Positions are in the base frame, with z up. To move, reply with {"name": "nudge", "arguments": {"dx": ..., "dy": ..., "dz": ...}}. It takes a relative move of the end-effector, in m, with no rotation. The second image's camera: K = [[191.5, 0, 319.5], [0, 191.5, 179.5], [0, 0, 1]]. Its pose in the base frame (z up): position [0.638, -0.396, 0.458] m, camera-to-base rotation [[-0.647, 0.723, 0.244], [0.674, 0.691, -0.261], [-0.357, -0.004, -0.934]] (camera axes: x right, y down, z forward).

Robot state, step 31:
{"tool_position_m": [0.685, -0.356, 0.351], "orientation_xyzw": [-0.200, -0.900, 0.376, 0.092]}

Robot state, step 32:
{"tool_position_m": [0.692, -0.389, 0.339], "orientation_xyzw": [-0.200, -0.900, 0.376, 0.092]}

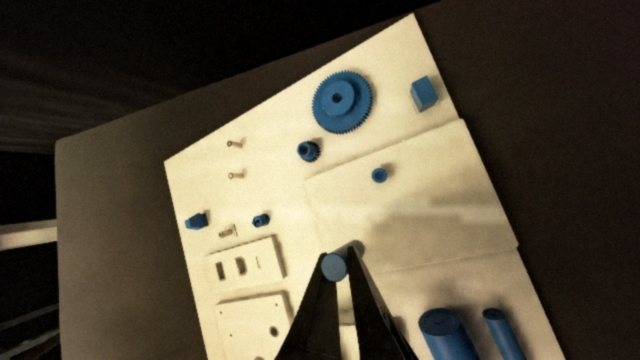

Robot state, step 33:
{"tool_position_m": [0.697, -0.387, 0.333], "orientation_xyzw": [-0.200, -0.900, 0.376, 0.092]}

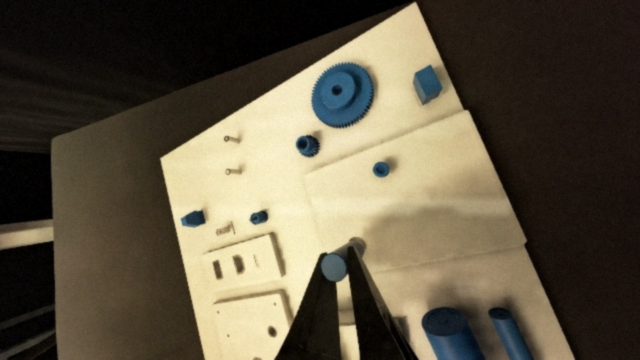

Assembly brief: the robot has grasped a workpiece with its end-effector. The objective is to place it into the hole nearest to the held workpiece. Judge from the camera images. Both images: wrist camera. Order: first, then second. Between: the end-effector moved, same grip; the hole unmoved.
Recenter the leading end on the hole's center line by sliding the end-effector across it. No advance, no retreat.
{"name": "nudge", "arguments": {"dx": 0.003, "dy": 0.001, "dz": 0.000}}

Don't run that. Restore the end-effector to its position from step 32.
{"name": "nudge", "arguments": {"dx": -0.005, "dy": -0.002, "dz": 0.006}}

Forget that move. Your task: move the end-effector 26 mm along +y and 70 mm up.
{"name": "nudge", "arguments": {"dx": 0.000, "dy": 0.026, "dz": 0.070}}
